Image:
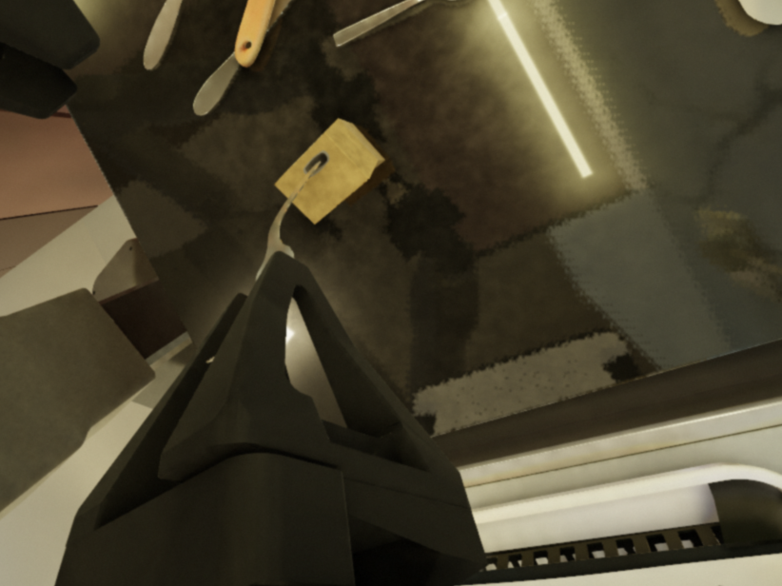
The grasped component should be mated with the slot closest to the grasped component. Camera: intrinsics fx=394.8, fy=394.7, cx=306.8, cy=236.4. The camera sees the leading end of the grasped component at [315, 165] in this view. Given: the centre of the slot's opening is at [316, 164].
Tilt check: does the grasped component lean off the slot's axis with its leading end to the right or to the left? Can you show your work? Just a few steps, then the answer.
Leading end at [315, 165]
50 mm back along its center line: [300, 192]
If it were straight, that would be at [289, 197]
The difference has a component of 10.9 px to the right
At about 1.78 px/mm, that's 10.9 / 1.78 = 6.1 mm
Its tail end leans asin(6.1 / 50) = 7° that way, so its leading end points to the left
So: left

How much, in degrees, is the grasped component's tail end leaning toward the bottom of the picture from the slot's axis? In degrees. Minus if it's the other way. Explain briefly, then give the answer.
Leading end at [315, 165]
50 mm back along its center line: [300, 192]
If it were straight, that would be at [289, 197]
The difference has a component of 6.4 px toward the top of the picture
At about 1.69 px/mm, that's 6.4 / 1.69 = 3.8 mm
Its tail end leans asin(3.8 / 50) = 4° that way, so its leading end points toward the bottom of the picture
So: -4

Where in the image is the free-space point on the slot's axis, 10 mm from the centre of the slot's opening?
[311, 169]

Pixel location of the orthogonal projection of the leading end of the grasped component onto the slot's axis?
[315, 164]
